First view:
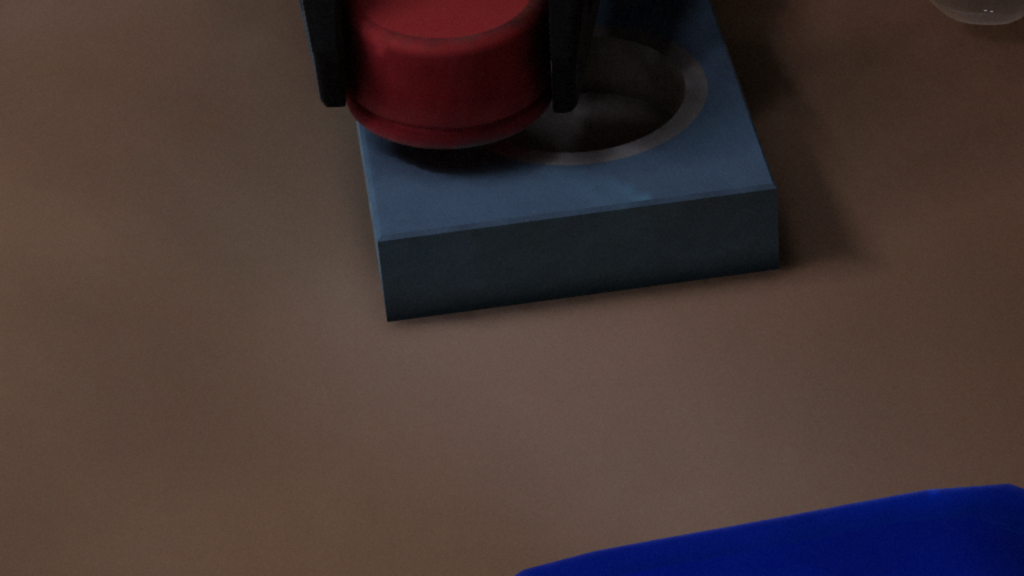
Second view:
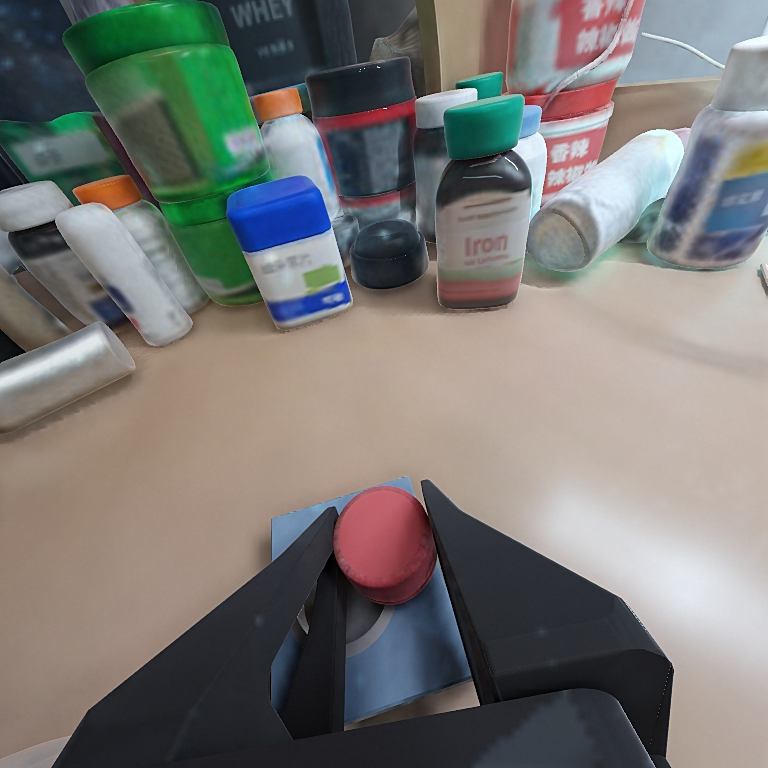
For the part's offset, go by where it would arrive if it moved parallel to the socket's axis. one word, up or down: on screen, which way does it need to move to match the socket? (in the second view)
down
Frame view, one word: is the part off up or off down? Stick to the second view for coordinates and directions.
up
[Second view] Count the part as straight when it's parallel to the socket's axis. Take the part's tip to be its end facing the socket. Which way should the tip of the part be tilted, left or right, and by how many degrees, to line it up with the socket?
Left, 3 degrees
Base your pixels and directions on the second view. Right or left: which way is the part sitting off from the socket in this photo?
right
